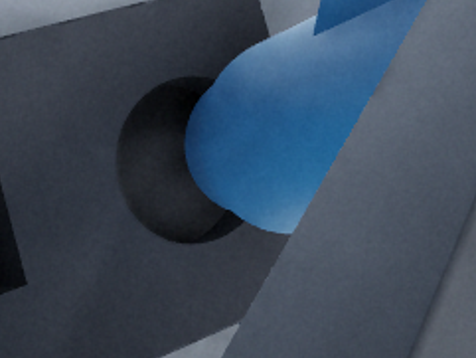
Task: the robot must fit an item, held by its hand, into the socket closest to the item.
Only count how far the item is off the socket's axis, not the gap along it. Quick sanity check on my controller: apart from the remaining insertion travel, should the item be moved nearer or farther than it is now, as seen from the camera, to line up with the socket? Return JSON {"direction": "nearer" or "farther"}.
{"direction": "nearer"}
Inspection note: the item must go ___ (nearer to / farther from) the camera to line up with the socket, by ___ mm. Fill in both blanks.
Nearer to, 9 mm
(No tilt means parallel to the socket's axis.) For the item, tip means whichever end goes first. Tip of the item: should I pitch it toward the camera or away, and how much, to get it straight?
Toward, 12.0°
